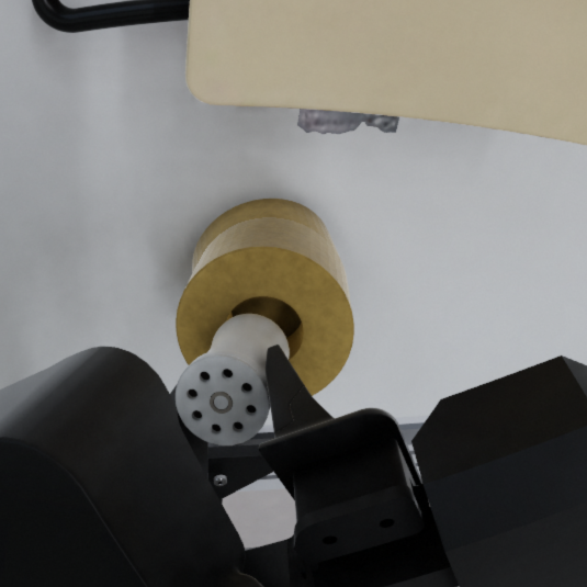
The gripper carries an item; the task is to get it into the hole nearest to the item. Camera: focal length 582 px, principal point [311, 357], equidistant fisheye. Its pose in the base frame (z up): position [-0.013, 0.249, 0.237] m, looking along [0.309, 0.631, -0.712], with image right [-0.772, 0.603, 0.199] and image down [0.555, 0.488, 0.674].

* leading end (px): [251, 350]
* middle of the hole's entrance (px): [264, 332]
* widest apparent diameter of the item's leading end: 77 px
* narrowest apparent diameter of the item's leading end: 72 px
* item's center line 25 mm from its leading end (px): [239, 370]
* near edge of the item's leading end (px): [258, 313]
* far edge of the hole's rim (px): [258, 366]
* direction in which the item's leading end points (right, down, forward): [0.07, -0.30, 0.95]
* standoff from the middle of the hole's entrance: 0.0037 m
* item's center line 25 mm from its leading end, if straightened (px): [245, 383]
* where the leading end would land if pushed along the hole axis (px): [252, 345]
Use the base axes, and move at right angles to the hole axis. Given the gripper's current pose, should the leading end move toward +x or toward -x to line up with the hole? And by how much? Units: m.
0.0075 m -x
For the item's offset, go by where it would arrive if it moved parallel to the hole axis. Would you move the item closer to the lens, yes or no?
Yes
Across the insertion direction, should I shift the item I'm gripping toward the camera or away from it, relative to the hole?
I should shift it toward the camera.
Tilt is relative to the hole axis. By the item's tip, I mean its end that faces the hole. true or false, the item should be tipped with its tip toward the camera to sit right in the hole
true
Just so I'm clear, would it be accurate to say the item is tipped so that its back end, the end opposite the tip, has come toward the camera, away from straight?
Yes
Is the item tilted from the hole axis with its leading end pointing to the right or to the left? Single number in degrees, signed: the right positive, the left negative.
6
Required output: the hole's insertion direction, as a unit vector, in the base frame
[0.00, 0.31, -0.95]
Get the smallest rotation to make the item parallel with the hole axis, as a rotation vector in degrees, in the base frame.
[-12, 4, 1]
